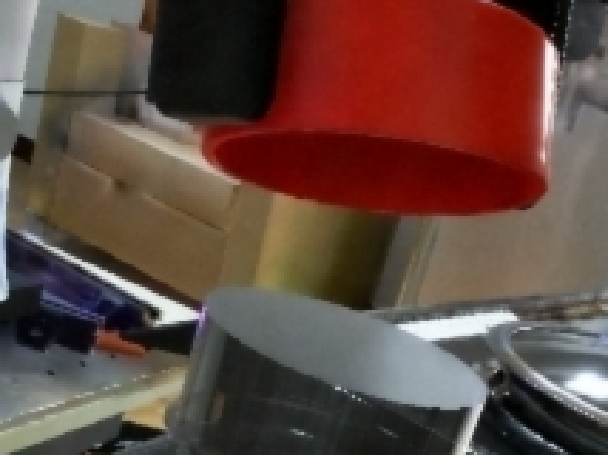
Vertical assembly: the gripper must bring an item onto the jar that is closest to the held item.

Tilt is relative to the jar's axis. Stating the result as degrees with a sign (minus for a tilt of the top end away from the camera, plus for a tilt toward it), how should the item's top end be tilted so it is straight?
+19°
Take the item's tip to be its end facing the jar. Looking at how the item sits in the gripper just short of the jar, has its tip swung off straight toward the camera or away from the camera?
Its tip has swung 19° toward the camera.
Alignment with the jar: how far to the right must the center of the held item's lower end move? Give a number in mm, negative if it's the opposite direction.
3.8
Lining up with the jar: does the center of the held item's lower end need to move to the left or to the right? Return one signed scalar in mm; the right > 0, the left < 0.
3.8
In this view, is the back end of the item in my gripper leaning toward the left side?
Yes
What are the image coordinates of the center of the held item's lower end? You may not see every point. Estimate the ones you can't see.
(375, 181)
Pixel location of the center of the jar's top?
(349, 343)
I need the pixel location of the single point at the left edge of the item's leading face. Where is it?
(199, 158)
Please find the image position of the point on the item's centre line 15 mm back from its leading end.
(384, 84)
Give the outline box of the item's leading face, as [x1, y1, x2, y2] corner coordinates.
[199, 133, 546, 218]
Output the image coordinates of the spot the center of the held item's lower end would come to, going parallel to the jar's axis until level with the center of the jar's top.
(328, 336)
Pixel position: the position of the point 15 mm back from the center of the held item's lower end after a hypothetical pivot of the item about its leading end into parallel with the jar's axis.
(405, 86)
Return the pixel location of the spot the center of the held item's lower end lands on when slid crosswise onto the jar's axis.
(398, 188)
